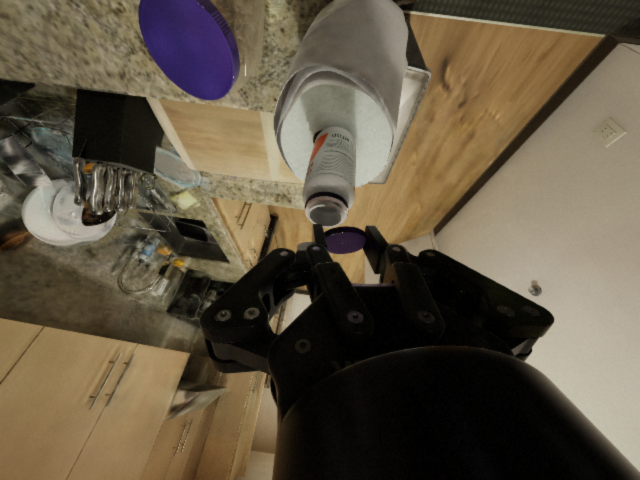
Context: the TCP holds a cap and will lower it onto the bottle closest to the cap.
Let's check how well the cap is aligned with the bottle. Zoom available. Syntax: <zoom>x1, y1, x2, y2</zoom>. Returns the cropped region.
<zoom>270, 160, 410, 300</zoom>
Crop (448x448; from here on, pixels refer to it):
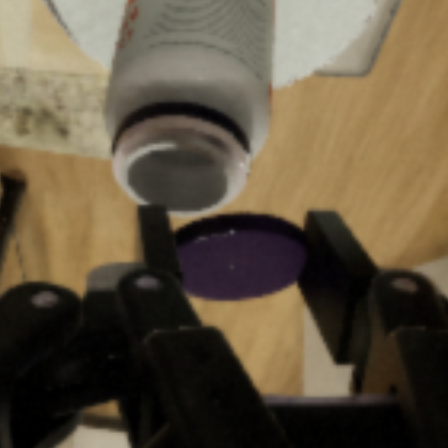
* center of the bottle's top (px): [177, 183]
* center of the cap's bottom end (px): [233, 252]
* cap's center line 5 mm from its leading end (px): [235, 269]
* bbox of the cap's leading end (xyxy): [159, 211, 310, 285]
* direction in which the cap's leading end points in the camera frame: [-0.02, -0.88, 0.48]
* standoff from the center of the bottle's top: 22.3 mm
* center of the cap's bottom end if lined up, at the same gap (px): [168, 250]
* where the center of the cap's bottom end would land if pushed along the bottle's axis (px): [239, 183]
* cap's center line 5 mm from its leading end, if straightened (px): [232, 269]
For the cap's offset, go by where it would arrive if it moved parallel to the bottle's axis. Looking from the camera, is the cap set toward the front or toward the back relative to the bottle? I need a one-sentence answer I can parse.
It is set toward the front.
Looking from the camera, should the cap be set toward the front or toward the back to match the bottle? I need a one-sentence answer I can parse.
It should be set toward the back.
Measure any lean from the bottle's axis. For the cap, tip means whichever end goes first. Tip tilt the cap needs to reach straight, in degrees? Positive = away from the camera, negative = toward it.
+4°
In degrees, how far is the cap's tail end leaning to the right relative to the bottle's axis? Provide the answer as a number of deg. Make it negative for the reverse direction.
+8
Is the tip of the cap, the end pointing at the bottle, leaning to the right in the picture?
No
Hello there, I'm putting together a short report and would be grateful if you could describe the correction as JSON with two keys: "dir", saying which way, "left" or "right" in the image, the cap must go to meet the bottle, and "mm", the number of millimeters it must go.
{"dir": "left", "mm": 16.7}
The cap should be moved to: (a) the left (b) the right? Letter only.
a
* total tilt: 9°
